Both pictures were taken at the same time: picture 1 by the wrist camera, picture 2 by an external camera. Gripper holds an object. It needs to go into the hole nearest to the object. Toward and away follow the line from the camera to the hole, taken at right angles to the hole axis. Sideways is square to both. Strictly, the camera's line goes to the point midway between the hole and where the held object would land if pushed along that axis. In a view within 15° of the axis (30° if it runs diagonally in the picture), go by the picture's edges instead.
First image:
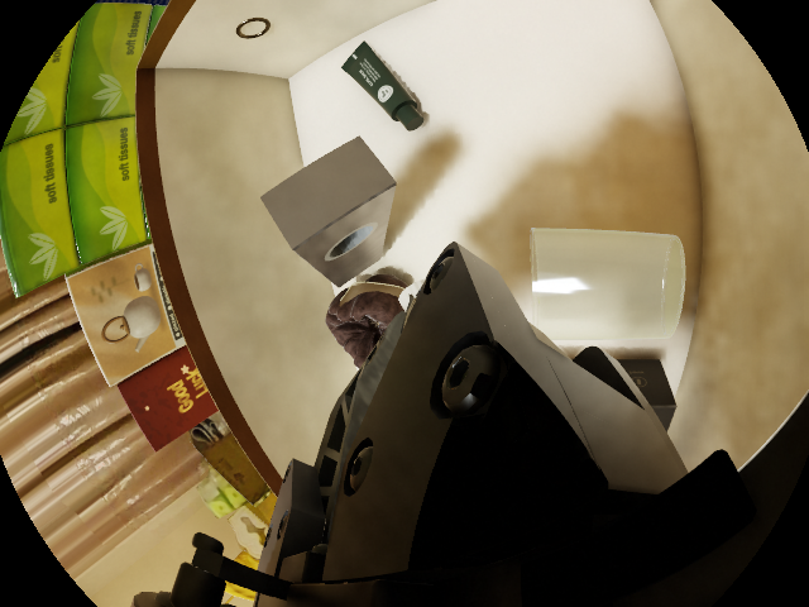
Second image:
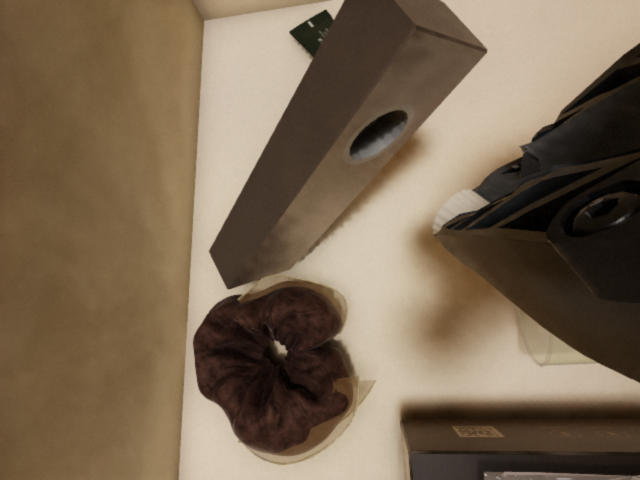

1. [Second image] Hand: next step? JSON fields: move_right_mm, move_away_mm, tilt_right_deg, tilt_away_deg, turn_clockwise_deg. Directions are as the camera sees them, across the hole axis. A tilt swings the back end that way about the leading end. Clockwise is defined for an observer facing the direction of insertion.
{"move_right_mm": -3.8, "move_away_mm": -8.8, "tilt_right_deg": -16, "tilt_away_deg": 21, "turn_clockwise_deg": 0}
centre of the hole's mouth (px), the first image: (351, 241)
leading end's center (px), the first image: (418, 291)
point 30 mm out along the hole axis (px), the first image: (400, 311)
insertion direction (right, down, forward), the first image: [-0.57, -0.82, -0.04]
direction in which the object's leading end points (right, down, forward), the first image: [-0.41, -0.82, 0.39]
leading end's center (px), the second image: (454, 214)
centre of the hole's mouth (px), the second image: (378, 136)
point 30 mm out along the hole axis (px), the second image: (443, 225)
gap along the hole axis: 27.9 mm
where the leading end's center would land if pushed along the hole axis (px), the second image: (397, 137)
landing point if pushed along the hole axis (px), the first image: (373, 227)
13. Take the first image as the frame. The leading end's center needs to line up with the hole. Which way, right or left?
left
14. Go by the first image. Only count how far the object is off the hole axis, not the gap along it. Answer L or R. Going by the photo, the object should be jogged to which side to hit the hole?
L
